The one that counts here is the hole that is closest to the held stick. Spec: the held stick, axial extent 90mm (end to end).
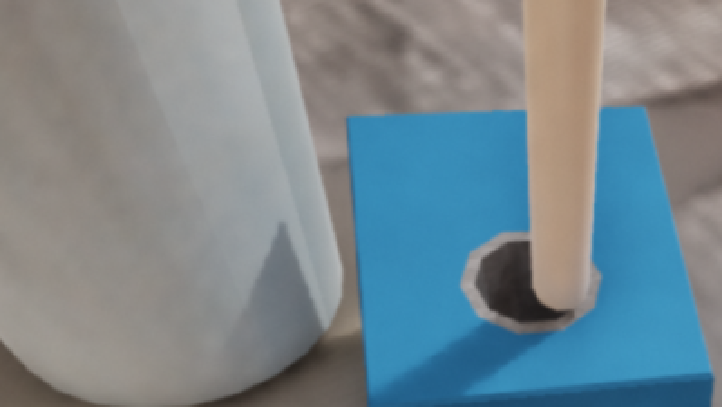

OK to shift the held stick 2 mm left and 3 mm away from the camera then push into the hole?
No. Swing the held stick's upper end 2° left and 13° away from the camera, pivoting on its lower end. Then make that move, and slide it straight in.
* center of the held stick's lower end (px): (560, 288)
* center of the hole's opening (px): (531, 280)
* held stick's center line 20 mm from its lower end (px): (562, 144)
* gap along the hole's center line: 2 mm
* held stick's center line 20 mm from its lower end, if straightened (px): (546, 94)
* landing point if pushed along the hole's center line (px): (561, 302)
